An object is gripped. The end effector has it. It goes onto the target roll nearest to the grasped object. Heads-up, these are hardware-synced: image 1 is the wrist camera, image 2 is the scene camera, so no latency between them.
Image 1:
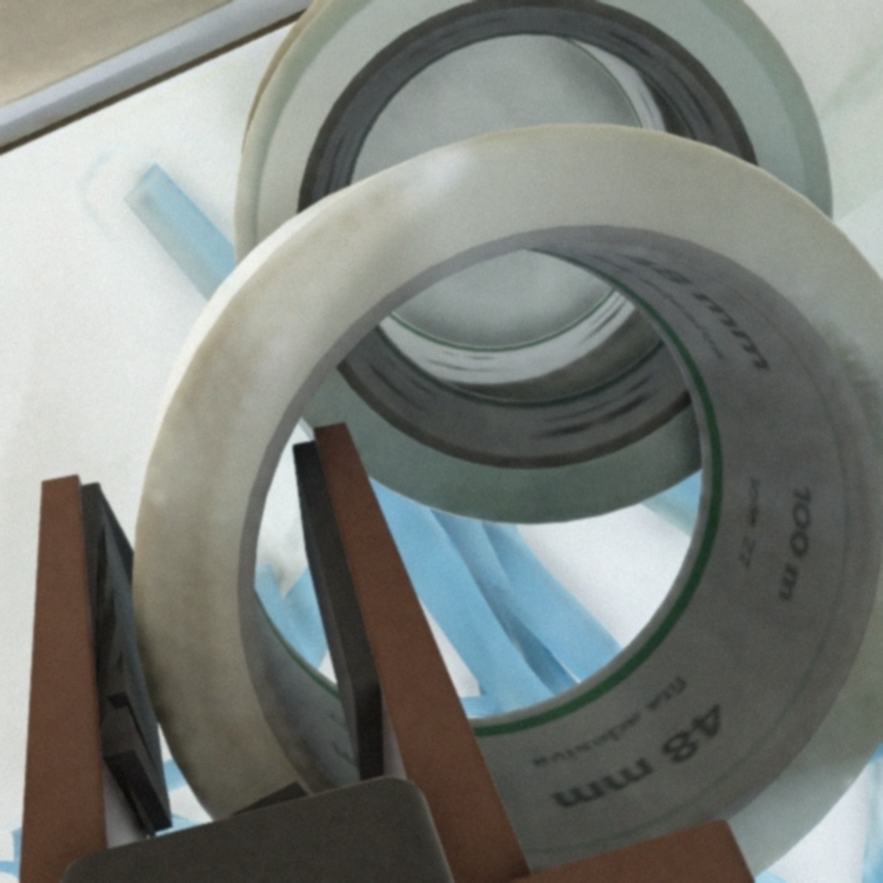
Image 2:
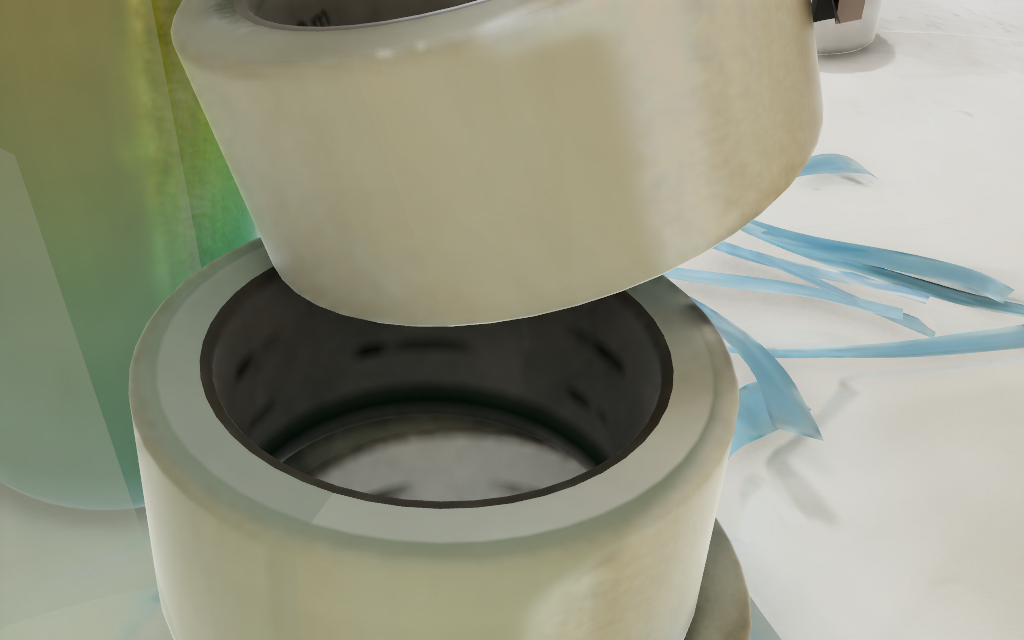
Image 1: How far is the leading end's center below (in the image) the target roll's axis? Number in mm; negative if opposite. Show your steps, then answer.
Leading end at [481, 491], target roll at [526, 245]
Gap along the axis ≈ 20.2 mm
Pushed straight on, it lands at [485, 456]
Its miss has a component of 210.8 px toward the bottom of the picture
Scale that way ≈ 5.47 px/mm
Offset = 210.8 / 5.47 = 38.5 mm
Answer: 38.5

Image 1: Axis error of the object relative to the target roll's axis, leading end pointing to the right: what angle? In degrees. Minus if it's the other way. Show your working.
Leading end at [481, 491]
30 mm back along its center line: [541, 538]
If it were straight, that would be at [474, 560]
The difference has a component of 65.9 px to the right
At about 7.23 px/mm, that's 65.9 / 7.23 = 9.1 mm
Its back end leans asin(9.1 / 30) = 18° that way, so its leading end points to the left
Answer: -18

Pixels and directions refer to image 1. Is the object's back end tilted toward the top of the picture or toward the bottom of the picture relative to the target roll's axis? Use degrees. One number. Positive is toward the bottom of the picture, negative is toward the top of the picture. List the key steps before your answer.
Leading end at [481, 491]
30 mm back along its center line: [541, 538]
If it were straight, that would be at [474, 560]
The difference has a component of 19.8 px toward the top of the picture
At about 6.73 px/mm, that's 19.8 / 6.73 = 2.9 mm
Its back end leans asin(2.9 / 30) = 6° that way, so its leading end points toward the bottom of the picture
Answer: -6
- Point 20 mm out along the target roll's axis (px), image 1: [528, 257]
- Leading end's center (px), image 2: [536, 158]
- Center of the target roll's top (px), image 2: [440, 347]
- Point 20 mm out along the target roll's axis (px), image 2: [444, 248]
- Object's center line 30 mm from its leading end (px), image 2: [494, 11]
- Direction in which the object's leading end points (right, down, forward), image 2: [0.26, 0.79, 0.56]
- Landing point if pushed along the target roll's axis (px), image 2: [528, 249]

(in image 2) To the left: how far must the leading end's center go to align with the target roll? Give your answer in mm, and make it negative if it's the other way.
15.3
